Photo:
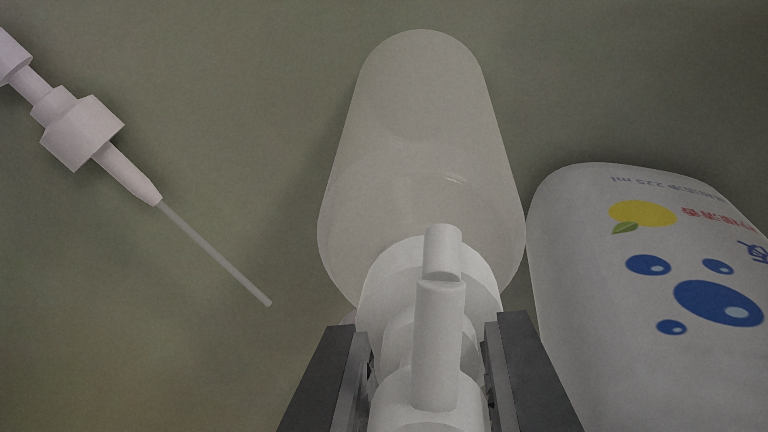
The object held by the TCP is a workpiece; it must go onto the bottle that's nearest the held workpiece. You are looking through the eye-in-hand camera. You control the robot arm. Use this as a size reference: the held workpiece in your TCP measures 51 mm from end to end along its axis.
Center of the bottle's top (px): (420, 270)
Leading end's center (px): (430, 298)
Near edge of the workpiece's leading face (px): (429, 232)
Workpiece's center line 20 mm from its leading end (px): (430, 346)
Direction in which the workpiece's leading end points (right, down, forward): [0.06, -0.26, 0.96]
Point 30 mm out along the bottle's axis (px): (420, 369)
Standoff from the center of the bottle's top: 12.1 mm
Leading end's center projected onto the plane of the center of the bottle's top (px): (429, 263)
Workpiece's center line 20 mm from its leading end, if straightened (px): (431, 370)

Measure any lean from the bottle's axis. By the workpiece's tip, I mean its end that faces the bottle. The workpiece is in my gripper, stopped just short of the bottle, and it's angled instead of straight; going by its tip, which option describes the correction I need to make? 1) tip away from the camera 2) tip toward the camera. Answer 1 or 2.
2

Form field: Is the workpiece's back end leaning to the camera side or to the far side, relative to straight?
The back end leans 13° to the camera side.

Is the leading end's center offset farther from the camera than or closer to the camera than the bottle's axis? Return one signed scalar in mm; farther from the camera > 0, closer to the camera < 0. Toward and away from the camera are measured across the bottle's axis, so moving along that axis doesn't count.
-1.7

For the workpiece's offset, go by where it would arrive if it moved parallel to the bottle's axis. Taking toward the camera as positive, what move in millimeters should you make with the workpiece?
-1.7 mm
